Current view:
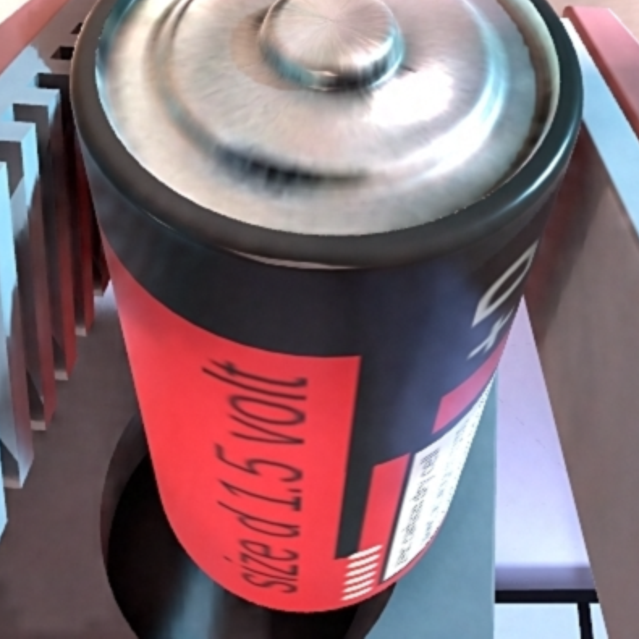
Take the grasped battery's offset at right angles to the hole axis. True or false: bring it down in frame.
True
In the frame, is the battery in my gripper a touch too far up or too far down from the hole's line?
up
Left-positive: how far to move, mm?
4.4 mm
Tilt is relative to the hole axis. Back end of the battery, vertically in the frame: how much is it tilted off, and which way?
8°, up
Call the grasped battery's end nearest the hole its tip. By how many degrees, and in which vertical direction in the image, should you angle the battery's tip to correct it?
8° up
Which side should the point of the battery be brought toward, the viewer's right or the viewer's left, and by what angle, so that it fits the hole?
The viewer's left, 7°
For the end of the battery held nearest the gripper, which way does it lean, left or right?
left
